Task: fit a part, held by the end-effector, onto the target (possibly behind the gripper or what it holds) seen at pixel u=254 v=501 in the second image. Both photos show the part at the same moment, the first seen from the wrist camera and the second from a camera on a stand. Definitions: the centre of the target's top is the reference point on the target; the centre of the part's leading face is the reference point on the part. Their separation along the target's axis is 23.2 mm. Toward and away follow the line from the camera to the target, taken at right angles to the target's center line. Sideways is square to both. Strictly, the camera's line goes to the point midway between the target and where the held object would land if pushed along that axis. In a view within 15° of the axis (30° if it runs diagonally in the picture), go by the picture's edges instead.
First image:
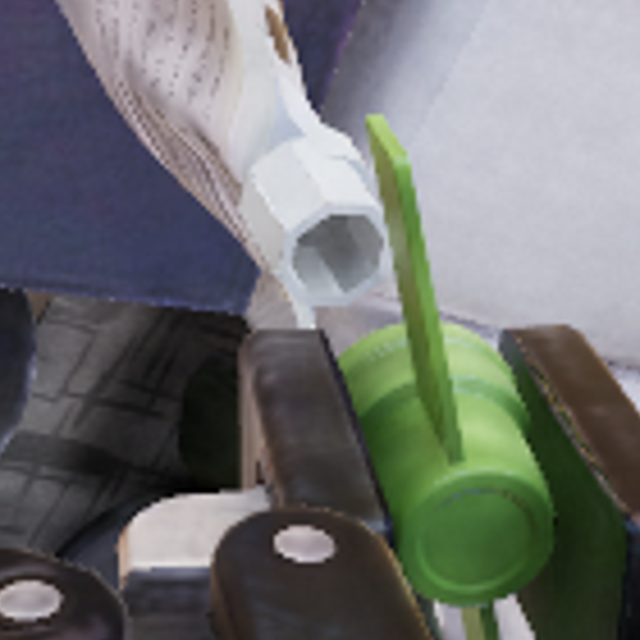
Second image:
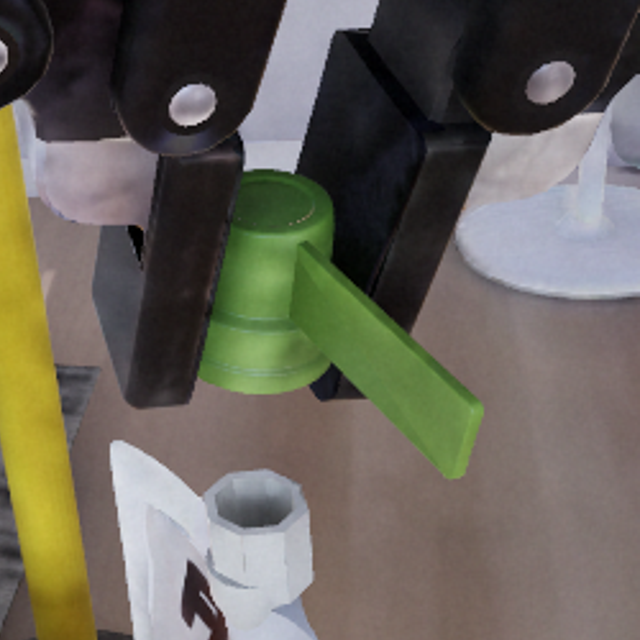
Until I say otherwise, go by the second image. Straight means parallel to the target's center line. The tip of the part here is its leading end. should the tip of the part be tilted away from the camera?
no
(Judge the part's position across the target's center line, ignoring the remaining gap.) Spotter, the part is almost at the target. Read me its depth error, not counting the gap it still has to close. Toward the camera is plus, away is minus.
-1.3 mm
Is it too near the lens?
No
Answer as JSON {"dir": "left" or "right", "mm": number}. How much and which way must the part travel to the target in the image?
{"dir": "left", "mm": 1.1}
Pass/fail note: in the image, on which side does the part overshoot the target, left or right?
Right
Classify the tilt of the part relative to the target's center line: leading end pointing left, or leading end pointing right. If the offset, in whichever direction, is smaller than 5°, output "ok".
left
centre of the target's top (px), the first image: [337, 255]
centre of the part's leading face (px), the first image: [410, 411]
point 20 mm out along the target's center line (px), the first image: [413, 378]
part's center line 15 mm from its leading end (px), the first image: [461, 506]
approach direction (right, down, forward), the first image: [-0.22, -0.50, 0.84]
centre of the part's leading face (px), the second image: [249, 343]
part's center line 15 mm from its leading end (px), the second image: [261, 237]
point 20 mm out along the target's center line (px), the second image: [242, 372]
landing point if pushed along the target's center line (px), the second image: [263, 494]
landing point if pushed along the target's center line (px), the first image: [322, 265]
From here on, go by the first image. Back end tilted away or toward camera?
toward
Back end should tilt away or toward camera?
away
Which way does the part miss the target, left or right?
left
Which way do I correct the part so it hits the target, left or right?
right
